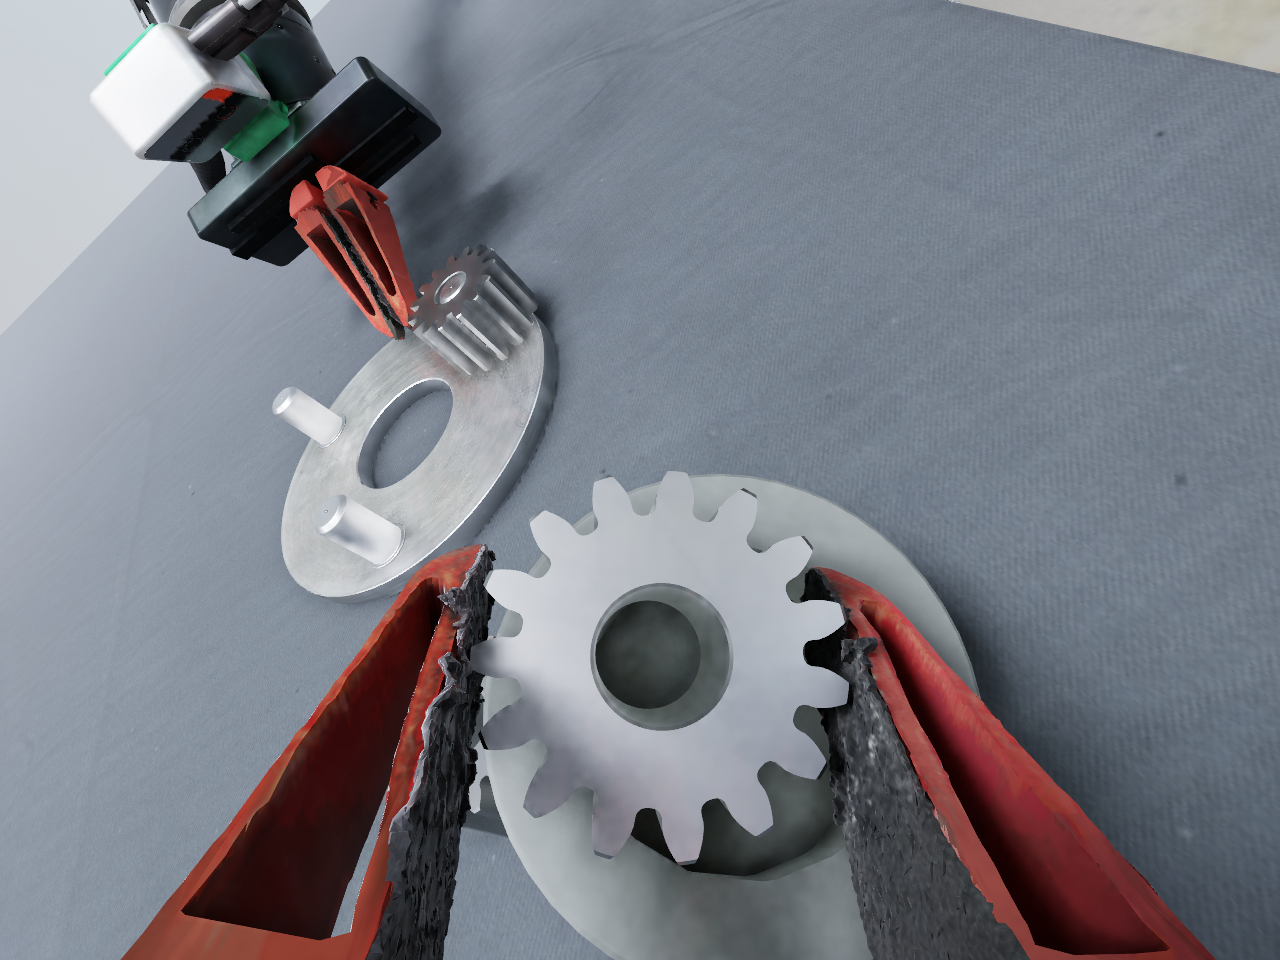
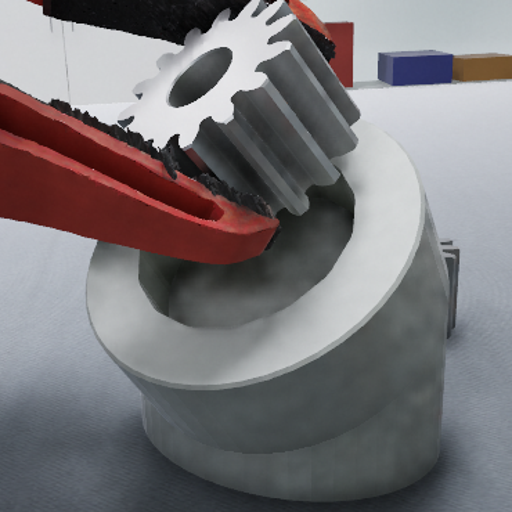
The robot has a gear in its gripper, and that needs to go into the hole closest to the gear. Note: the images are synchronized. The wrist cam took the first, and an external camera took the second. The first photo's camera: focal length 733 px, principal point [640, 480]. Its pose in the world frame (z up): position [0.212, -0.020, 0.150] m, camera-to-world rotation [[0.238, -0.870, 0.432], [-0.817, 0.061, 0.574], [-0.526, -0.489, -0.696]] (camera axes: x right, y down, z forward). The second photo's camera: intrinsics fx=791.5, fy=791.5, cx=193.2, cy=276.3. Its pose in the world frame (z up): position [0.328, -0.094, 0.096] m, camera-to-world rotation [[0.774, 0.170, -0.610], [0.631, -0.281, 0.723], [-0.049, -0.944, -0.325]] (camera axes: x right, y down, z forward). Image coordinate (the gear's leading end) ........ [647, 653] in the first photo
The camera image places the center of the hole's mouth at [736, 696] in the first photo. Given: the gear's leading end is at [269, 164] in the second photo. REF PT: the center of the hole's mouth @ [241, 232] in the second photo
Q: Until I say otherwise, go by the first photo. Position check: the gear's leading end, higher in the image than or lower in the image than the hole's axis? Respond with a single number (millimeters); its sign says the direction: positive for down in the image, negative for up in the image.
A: -4.9
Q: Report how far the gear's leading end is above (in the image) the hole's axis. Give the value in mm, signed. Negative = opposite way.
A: 4.9
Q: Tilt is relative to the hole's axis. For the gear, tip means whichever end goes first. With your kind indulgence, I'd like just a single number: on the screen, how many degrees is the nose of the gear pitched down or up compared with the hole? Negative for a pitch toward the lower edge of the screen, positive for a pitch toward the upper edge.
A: +13.2°
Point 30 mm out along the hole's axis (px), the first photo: [781, 649]
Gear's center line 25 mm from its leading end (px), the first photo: [662, 655]
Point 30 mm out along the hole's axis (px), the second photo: [181, 125]
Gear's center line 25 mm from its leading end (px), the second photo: [199, 77]
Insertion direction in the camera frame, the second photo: [0.40, 0.61, 0.69]
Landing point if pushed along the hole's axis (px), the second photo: [278, 182]
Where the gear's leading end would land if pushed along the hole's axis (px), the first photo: [645, 662]
